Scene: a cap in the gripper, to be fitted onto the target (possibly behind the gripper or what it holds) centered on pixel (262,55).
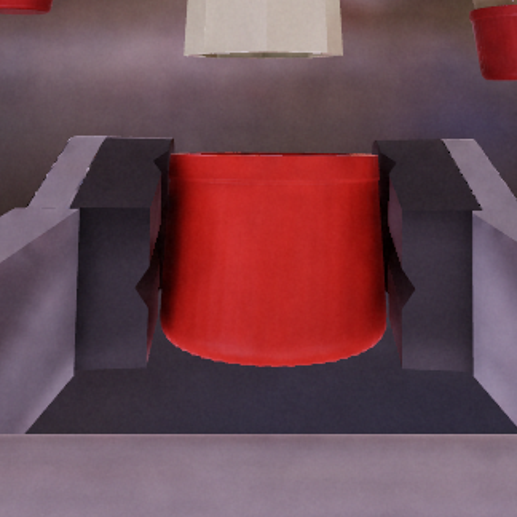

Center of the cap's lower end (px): [273, 153]
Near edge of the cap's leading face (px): [274, 155]
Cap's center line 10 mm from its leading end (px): [273, 241]
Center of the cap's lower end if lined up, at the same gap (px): [262, 153]
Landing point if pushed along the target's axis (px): [273, 55]
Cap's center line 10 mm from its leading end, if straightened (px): [274, 239]
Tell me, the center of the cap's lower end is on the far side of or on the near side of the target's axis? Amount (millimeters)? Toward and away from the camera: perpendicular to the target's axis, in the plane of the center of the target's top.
Unclear from this view: somewhere between 12.0 mm to the near side and 10.0 mm to the far side. A closer look or another angle would help.
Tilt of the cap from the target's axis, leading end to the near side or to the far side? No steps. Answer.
Far side
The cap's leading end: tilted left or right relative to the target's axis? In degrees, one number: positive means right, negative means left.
0
